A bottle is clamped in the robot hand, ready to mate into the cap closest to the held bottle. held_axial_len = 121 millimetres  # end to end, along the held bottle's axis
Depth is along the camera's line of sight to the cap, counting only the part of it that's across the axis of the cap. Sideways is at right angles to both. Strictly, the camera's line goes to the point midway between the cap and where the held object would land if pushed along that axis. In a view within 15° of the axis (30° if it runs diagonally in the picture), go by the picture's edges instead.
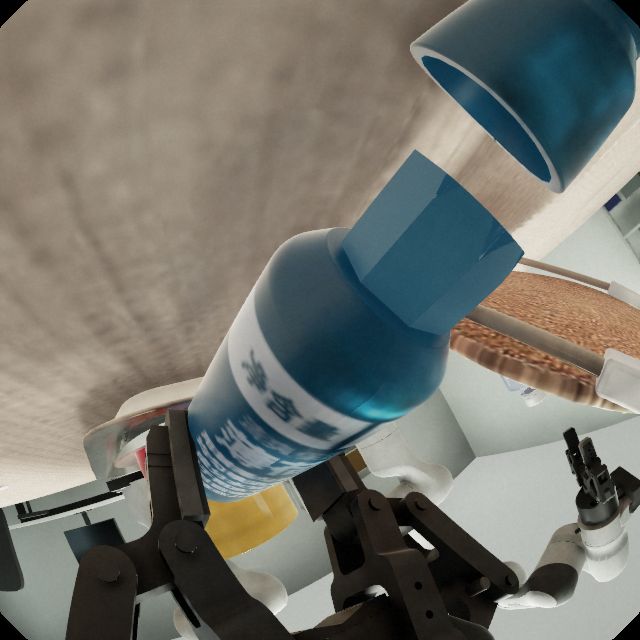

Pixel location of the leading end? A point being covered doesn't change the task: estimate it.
[471, 198]
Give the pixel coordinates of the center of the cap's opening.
[488, 117]
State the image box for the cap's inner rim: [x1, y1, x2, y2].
[421, 56, 550, 182]
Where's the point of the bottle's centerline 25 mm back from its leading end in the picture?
[377, 300]
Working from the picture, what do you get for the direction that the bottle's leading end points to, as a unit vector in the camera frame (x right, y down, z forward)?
[0.54, -0.62, -0.57]
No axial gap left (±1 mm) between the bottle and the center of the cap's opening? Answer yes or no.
No
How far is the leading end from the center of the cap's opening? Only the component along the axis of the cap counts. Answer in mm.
11 mm
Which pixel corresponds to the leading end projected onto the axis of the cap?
[439, 165]
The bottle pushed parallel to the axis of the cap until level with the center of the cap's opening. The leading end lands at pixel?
[521, 153]
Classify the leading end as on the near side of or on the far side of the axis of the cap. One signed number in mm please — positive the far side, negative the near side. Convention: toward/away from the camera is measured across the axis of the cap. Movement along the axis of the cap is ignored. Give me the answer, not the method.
1
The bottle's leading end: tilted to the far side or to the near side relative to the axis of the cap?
Far side
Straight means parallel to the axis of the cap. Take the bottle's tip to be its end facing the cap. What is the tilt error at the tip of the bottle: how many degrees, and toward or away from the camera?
5° away from the camera
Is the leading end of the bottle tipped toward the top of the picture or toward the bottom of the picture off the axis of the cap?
Up
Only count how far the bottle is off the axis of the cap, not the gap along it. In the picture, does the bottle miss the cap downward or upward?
It misses downward in the picture.
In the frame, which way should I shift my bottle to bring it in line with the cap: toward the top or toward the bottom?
top
